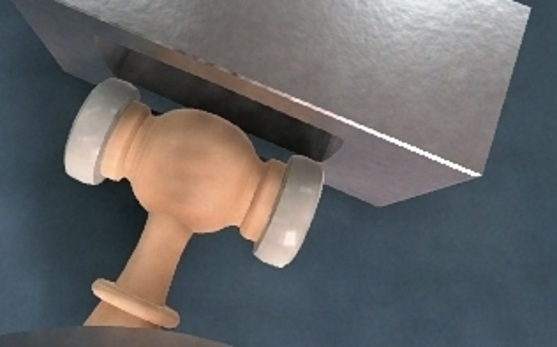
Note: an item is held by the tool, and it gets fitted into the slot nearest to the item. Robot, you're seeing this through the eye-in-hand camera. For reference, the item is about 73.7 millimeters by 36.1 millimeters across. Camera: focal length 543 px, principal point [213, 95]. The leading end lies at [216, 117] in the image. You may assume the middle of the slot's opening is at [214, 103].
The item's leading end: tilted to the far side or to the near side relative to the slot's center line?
far side
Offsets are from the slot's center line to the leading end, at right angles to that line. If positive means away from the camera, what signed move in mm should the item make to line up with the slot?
-13.1 mm
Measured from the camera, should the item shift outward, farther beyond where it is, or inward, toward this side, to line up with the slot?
Inward
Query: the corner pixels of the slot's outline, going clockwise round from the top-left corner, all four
[88, 30], [350, 140], [320, 164], [111, 75]
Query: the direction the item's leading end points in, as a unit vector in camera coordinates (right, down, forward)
[0.39, -0.87, 0.32]
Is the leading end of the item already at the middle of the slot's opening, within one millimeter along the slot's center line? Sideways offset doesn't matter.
yes
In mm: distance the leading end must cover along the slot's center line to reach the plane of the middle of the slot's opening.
0.6 mm
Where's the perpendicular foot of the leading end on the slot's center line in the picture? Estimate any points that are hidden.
[214, 105]
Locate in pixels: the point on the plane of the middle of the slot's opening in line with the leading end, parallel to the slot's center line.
[217, 116]
